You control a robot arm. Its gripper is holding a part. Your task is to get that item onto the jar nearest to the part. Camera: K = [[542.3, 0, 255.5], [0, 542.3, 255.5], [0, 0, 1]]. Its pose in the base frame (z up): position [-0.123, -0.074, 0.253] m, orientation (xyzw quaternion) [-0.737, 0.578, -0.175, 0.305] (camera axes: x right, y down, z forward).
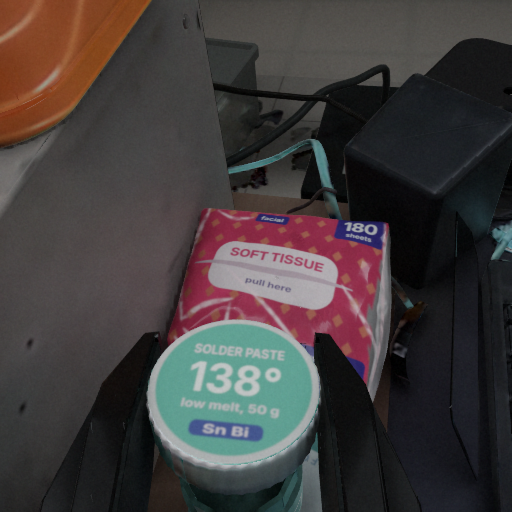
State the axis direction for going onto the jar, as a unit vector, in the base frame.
[0.00, 0.00, -1.00]
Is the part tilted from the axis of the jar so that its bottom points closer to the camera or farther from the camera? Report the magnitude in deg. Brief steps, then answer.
Bottom at (235, 414)
10 mm back along its center line: (234, 388)
If it were straight, that would be at (230, 394)
The difference has a component of 4.2 px farther from the camera
At about 4.17 px/mm, that's 4.2 / 4.17 = 1.0 mm
Its top leans asin(1.0 / 10) = 6° that way, so its bottom points closer to the camera
Answer: 6 deg closer
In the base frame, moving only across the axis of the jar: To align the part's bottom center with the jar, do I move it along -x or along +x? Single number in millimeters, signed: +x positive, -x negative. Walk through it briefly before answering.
Move right ≈ -2.8 mm, along [0.55, -0.83, 0.00]
Move farther from the camera ≈ 1.4 mm, along [0.83, 0.55, 0.00]
x: -2.8 × 0.55 + 1.4 × 0.83 = -0.4 mm
Answer: -0.4
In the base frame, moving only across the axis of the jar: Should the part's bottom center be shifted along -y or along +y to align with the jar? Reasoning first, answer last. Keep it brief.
Move right ≈ -2.8 mm, along [0.55, -0.83, 0.00]
Move farther from the camera ≈ 1.4 mm, along [0.83, 0.55, 0.00]
y: -2.8 × -0.83 + 1.4 × 0.55 = 3.1 mm
Answer: +y
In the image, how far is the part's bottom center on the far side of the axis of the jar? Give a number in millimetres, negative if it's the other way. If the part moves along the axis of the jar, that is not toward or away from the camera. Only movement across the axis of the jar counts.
-1.4
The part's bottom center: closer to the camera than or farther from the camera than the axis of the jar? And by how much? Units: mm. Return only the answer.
1.4 mm closer
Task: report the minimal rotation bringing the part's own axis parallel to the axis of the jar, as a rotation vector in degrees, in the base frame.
[-3, -9, 0]
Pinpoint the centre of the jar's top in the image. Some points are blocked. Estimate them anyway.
(236, 456)
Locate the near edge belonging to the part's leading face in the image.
(261, 491)
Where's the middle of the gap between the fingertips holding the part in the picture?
(237, 336)
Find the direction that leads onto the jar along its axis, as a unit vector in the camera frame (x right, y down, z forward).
[0.09, 0.65, 0.75]
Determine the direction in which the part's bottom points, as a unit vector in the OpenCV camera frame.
[0.01, 0.75, 0.66]
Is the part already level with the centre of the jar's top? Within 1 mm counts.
no
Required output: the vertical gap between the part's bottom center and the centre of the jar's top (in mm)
27.1
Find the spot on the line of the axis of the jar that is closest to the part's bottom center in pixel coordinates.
(222, 413)
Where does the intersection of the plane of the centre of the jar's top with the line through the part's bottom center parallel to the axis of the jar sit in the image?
(248, 457)
